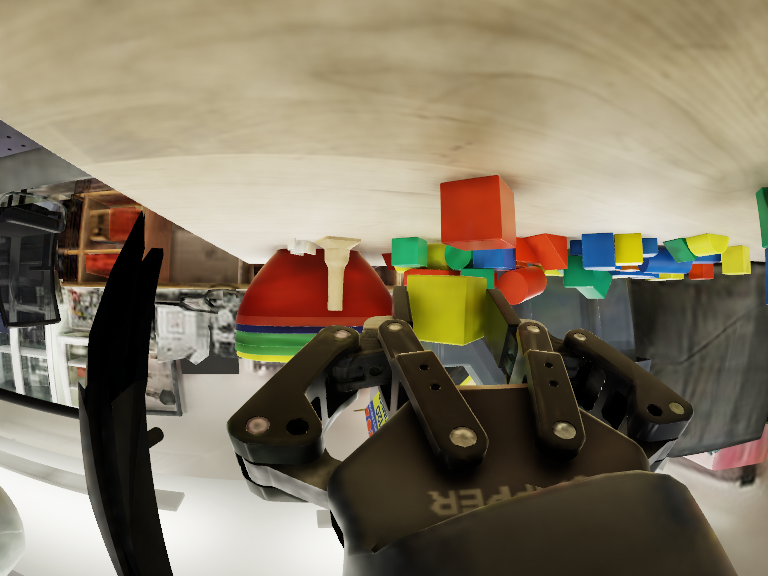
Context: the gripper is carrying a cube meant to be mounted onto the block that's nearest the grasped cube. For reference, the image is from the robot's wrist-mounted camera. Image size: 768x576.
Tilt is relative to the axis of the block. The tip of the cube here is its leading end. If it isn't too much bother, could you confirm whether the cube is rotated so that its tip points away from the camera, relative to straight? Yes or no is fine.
No
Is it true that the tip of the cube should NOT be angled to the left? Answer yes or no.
no
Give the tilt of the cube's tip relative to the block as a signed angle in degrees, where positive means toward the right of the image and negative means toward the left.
+2°
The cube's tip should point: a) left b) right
a
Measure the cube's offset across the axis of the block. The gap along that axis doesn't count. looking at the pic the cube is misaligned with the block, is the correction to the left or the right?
to the right
